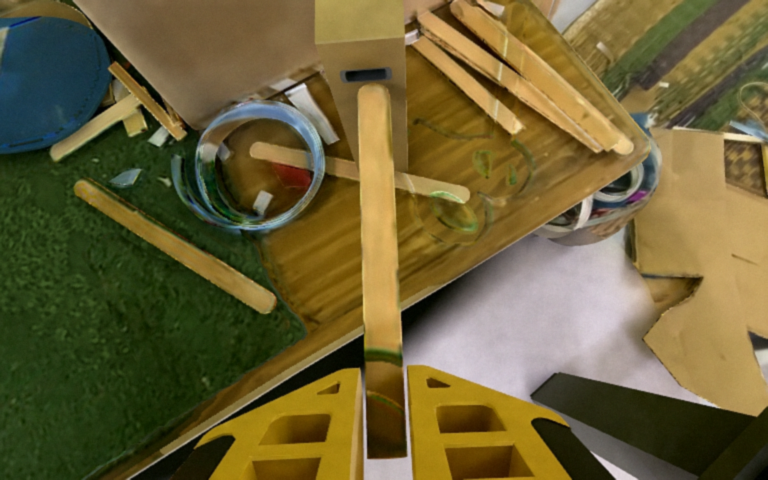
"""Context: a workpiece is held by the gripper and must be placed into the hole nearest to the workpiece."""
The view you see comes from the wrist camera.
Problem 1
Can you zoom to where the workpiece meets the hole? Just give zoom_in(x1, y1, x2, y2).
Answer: zoom_in(280, 40, 430, 190)
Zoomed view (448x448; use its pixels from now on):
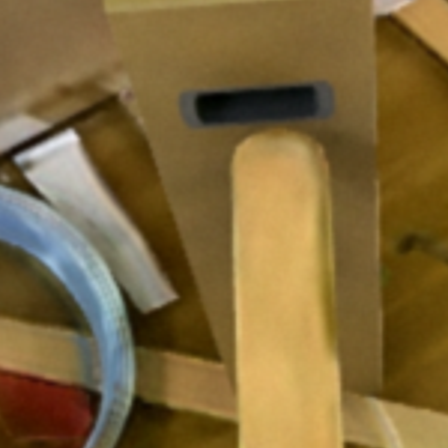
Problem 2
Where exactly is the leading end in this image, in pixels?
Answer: (278,131)
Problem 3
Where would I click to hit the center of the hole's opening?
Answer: (257,105)
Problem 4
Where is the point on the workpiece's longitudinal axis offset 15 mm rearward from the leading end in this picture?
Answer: (283,266)
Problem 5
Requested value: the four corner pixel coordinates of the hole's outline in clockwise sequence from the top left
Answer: (191,94), (317,84), (320,115), (199,124)
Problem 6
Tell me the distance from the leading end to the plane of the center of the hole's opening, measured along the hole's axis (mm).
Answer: 3.5
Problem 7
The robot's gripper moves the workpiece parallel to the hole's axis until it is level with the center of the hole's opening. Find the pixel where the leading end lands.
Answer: (277,101)
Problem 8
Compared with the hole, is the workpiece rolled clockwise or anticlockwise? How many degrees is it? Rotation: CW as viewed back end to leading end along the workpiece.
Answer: 6.9° clockwise
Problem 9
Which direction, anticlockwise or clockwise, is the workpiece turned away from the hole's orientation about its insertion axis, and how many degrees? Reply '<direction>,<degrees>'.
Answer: clockwise,6.9
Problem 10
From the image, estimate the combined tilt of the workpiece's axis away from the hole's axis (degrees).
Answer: 0.4
